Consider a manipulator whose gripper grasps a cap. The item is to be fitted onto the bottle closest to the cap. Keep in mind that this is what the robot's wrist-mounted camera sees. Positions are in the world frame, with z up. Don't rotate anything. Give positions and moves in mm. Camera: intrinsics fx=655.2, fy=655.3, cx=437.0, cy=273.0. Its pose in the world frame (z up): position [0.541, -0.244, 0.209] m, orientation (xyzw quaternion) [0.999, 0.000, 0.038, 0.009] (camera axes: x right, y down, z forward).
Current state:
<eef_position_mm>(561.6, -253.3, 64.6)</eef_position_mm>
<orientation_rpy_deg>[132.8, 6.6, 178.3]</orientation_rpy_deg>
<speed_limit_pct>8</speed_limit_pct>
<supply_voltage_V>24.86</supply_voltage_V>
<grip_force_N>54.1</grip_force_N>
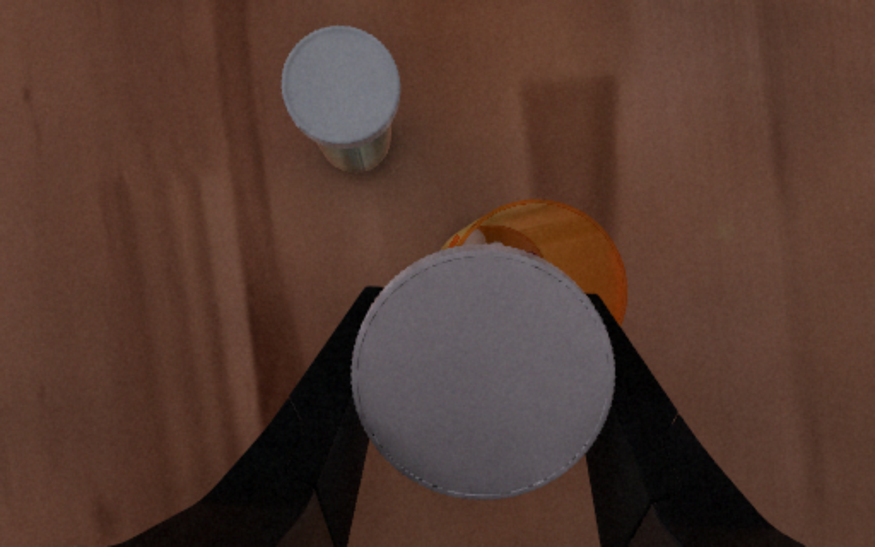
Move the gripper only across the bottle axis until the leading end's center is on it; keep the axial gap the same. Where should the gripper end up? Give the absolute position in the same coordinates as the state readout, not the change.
(577.7, -240.7, 64.6)
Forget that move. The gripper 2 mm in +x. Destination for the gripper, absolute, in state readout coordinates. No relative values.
(563.6, -253.3, 64.6)
